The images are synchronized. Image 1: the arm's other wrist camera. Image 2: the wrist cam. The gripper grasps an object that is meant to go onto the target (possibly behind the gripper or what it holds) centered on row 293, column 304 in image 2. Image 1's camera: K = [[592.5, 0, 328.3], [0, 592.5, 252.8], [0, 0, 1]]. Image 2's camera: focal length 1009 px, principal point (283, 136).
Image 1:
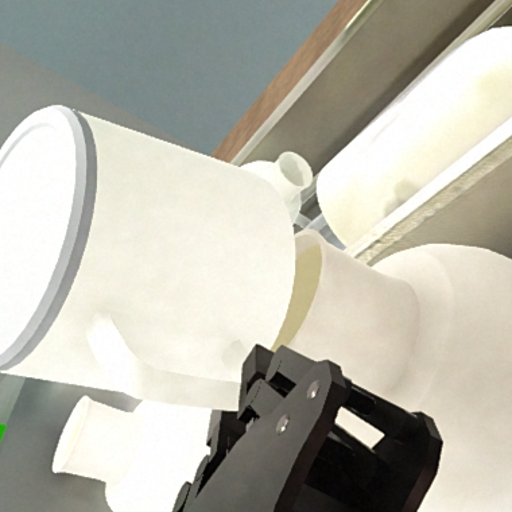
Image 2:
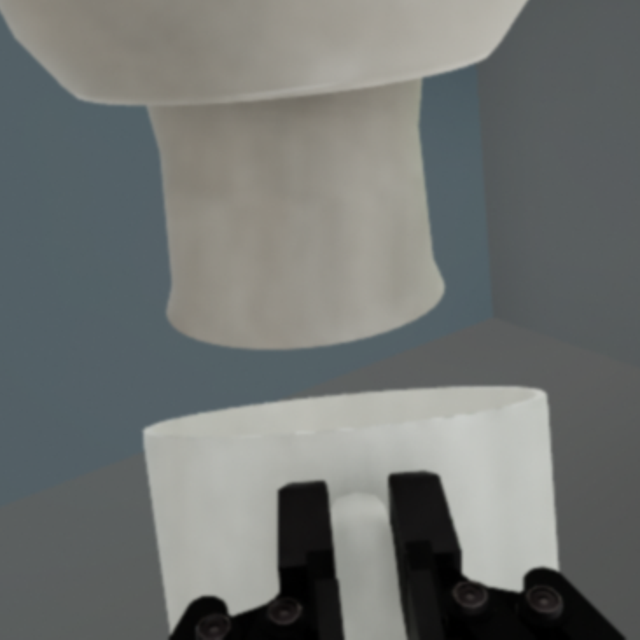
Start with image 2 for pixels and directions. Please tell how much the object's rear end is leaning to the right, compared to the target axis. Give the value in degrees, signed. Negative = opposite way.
0

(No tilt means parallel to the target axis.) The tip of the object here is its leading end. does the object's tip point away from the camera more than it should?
yes
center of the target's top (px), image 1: (280, 297)
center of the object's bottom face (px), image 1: (210, 282)
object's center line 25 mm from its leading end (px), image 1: (154, 267)
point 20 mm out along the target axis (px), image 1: (237, 278)
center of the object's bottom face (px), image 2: (343, 409)
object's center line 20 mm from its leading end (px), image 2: (352, 500)
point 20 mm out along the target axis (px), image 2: (313, 377)
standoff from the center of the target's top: 28.6 mm
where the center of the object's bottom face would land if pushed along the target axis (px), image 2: (331, 290)
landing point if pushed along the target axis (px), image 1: (272, 309)

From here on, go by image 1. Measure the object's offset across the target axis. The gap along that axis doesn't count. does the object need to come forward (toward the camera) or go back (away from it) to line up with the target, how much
forward, 2.5 mm

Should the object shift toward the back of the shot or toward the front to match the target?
Toward the front
